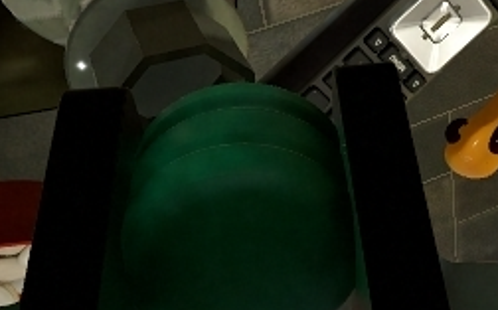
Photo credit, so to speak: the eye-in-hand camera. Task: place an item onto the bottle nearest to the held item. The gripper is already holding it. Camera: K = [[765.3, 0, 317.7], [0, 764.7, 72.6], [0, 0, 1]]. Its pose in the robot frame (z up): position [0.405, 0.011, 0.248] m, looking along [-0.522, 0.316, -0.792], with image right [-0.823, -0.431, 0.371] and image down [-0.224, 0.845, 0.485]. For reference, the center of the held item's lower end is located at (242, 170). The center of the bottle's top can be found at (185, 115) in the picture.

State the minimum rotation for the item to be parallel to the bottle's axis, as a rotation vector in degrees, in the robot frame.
[6, -15, 0]
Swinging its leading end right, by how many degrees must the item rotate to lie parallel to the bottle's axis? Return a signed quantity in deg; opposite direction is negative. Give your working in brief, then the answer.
Leading end at (242, 170)
10 mm back along its center line: (243, 226)
If it were straight, that would be at (268, 223)
The difference has a component of 23.7 px left
At about 9.15 px/mm, that's 23.7 / 9.15 = 2.6 mm
Its back end leans asin(2.6 / 10) = 15° that way, so its leading end points right
=> -15
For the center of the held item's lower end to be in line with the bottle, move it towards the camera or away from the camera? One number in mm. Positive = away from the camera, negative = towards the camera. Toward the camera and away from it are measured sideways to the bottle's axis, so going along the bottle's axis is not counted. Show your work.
Leading end at (242, 170), bottle at (185, 115)
Gap along the axis ≈ 10.9 mm
Pushed straight on, it lands at (218, 122)
Its miss has a component of 20.6 px away from the camera
Scale that way ≈ 6.17 px/mm
Offset = 20.6 / 6.17 = 3.3 mm
=> -3.3
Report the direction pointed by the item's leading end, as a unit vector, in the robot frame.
[-0.25, -0.11, -0.96]
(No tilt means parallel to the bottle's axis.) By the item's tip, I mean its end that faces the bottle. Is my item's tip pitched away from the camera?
Yes.
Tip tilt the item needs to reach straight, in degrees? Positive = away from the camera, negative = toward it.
-6°
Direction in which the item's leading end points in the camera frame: [-0.10, -0.50, 0.86]
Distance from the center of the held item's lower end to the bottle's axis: 4.8 mm
